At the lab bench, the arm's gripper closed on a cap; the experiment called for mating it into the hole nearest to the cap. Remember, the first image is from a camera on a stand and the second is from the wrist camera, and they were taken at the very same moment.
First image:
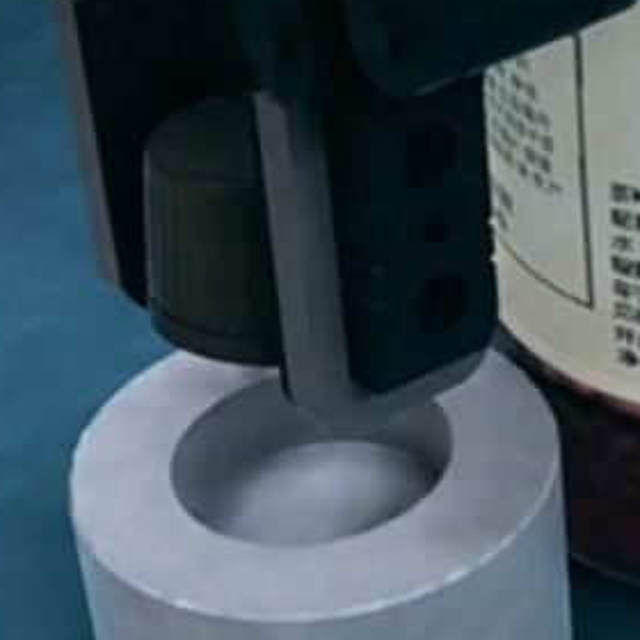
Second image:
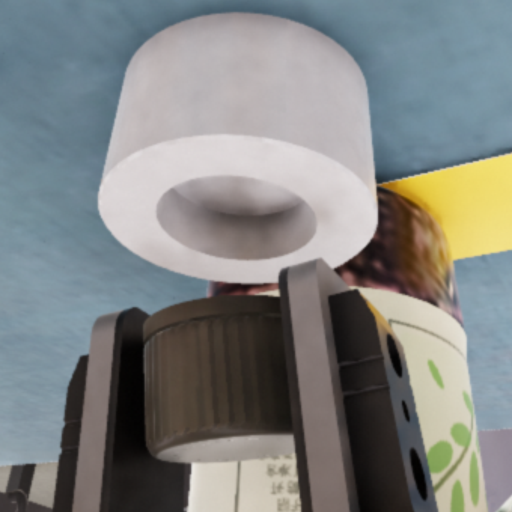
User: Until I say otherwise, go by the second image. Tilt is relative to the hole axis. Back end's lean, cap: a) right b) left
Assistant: a
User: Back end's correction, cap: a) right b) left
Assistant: b
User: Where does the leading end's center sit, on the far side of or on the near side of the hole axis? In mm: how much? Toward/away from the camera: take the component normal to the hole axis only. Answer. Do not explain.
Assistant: 0.4 mm to the near side
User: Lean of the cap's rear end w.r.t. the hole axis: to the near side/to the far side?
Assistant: far side
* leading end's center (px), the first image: (288, 305)
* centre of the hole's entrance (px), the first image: (311, 453)
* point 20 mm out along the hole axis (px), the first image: (291, 306)
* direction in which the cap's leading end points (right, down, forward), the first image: [0.01, 0.89, 0.46]
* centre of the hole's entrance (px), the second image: (236, 221)
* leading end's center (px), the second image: (228, 322)
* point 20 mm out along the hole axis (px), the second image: (229, 321)
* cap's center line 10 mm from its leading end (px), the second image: (233, 383)
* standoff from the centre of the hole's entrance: 20.4 mm
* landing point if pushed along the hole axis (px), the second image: (235, 220)
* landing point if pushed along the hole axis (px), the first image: (308, 454)
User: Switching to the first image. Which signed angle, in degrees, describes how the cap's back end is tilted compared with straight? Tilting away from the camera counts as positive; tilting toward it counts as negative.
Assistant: +9°
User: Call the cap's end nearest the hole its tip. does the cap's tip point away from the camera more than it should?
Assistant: no
